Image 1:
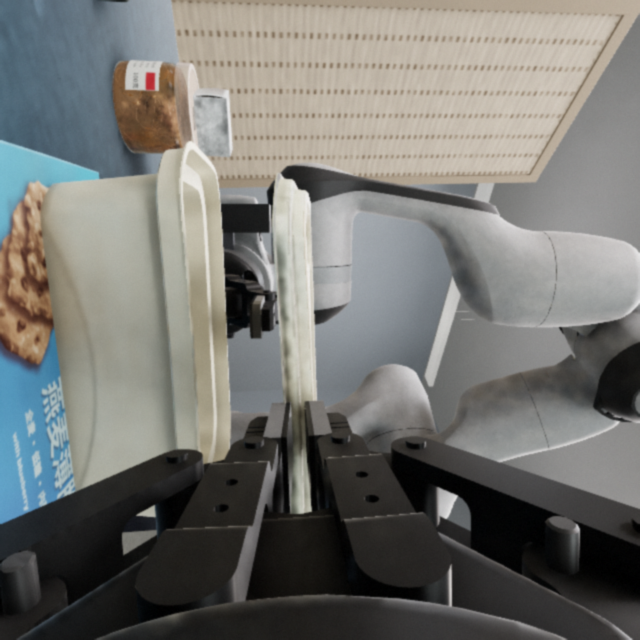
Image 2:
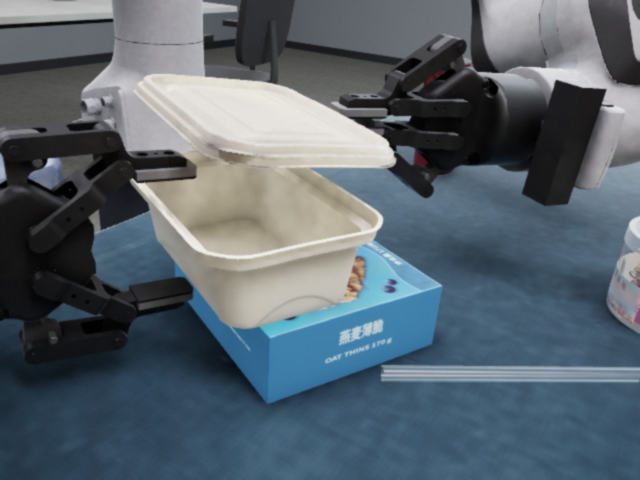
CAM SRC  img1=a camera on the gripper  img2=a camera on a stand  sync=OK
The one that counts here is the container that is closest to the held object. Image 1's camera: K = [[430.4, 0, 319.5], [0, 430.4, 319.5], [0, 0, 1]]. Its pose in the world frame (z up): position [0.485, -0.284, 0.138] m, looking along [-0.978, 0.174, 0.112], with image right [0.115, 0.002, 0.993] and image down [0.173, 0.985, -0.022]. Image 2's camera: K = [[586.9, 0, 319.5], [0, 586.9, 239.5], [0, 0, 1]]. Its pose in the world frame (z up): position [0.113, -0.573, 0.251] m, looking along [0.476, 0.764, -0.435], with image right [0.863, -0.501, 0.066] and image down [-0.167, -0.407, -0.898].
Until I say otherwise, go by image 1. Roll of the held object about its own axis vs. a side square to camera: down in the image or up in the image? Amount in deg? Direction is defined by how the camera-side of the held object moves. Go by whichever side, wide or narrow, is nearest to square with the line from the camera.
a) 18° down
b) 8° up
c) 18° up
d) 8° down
a

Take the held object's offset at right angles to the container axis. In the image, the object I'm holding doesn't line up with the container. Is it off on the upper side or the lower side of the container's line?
lower

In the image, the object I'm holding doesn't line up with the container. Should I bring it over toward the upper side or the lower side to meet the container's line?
upper

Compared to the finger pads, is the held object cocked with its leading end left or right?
left

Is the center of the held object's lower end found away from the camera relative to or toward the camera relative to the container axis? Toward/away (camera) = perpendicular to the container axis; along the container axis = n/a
toward

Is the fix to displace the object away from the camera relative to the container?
Yes

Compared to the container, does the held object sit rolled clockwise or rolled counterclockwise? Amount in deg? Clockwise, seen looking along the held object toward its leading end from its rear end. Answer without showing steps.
clockwise, 2°

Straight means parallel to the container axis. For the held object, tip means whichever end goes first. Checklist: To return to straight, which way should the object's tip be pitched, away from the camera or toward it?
The tip should be pitched 6° toward the camera.

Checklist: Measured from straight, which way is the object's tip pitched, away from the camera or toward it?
The tip is pitched 6° away from the camera.

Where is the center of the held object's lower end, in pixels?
(291, 377)

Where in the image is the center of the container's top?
(214, 338)

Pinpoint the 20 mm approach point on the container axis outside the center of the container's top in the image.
(253, 337)

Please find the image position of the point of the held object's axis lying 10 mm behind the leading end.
(311, 376)

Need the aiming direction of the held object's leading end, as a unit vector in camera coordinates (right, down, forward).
[-1.00, 0.03, 0.00]

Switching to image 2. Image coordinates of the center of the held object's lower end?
(257, 123)

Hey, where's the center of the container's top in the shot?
(245, 189)

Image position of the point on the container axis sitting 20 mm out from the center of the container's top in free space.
(246, 160)

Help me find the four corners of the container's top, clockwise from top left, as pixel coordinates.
(113, 159), (267, 142), (404, 225), (208, 267)

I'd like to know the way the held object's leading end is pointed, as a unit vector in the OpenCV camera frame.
[-0.17, 0.90, 0.40]

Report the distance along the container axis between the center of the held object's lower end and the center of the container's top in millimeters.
38.9 mm

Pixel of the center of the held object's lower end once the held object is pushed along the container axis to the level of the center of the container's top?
(256, 177)

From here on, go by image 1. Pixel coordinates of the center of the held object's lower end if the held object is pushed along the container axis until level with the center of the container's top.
(212, 380)

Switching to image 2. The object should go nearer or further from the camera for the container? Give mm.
Nearer, 22.5 mm.
